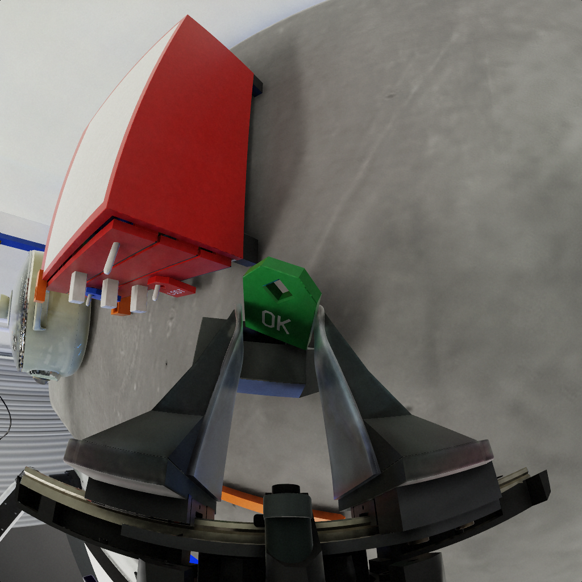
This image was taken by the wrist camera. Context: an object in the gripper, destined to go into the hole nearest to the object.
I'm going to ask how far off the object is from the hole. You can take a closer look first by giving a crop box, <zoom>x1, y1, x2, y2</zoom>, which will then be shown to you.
<zoom>190, 220, 370, 400</zoom>
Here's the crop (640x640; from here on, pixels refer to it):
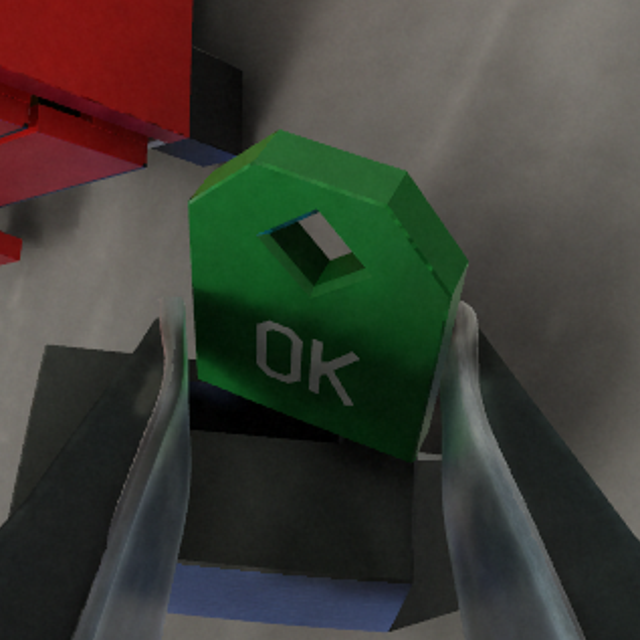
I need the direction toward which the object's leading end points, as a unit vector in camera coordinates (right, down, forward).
[-0.08, 0.70, 0.71]
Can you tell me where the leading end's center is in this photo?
x=311, y=404
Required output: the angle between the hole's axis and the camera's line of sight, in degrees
24 deg
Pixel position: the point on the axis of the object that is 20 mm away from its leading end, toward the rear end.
x=319, y=300
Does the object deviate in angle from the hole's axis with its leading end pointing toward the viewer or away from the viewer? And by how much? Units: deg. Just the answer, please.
toward, 11 deg
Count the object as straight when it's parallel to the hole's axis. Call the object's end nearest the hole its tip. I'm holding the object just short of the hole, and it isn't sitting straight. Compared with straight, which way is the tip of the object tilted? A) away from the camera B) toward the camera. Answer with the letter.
B
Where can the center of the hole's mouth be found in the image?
x=229, y=408
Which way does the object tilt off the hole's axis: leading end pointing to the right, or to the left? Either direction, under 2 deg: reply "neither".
neither
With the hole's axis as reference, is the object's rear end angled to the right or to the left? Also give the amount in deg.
right, 1 deg
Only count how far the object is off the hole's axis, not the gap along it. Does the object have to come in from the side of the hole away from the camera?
No
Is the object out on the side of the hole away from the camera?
No
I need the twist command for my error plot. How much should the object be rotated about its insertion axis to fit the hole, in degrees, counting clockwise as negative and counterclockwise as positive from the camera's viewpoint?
20°
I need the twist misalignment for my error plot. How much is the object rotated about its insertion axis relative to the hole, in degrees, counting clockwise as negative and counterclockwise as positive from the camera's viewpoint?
-20°
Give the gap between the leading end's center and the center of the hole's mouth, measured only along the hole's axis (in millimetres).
5.3 mm
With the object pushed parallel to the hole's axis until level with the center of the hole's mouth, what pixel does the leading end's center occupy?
x=310, y=421
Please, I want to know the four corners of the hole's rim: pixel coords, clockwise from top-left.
x=119, y=373, x=347, y=395, x=344, y=443, x=110, y=420
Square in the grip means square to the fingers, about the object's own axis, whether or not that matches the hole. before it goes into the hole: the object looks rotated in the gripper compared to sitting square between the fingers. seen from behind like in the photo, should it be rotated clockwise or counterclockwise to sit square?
counterclockwise
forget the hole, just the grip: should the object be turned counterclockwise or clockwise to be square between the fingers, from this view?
counterclockwise
